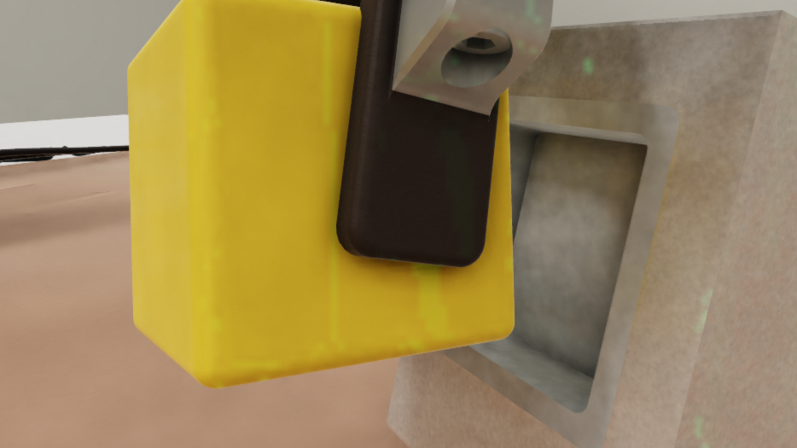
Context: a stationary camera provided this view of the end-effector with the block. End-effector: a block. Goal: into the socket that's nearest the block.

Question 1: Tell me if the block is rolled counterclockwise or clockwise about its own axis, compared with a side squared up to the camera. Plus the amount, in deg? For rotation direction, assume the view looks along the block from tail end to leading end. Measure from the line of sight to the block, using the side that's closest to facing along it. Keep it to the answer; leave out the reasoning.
2° counterclockwise
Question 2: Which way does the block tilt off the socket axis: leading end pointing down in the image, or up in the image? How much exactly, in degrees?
8° up
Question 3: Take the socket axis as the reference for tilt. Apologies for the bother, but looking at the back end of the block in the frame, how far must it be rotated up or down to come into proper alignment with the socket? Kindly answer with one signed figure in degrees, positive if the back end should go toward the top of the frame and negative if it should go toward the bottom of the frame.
+8°
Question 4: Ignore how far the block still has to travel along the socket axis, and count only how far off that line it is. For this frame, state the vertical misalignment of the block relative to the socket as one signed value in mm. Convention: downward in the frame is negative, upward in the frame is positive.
+8.7 mm
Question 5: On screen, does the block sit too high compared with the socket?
Yes
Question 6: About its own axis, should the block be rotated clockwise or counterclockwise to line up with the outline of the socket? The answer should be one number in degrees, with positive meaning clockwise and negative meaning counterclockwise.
11
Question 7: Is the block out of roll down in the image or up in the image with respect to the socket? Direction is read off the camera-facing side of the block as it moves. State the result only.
up
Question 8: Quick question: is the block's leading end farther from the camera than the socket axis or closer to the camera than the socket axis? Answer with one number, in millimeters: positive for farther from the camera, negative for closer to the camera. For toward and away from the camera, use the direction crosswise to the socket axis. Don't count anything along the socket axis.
1.4
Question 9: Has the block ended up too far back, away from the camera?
Yes
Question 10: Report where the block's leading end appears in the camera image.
(432, 188)
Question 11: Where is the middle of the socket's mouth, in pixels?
(522, 245)
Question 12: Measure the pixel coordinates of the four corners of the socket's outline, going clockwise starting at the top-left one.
(476, 115), (650, 134), (584, 419), (432, 323)
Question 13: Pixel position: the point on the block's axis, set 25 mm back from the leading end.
(311, 190)
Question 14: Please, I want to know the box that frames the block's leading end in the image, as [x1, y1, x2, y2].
[368, 29, 521, 337]
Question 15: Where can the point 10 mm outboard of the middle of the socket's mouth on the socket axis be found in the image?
(485, 241)
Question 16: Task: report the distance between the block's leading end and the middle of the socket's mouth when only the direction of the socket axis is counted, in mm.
23.7
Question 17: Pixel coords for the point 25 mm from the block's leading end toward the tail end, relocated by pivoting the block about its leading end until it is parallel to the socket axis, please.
(312, 168)
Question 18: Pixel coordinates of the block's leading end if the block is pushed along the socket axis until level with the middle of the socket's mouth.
(524, 204)
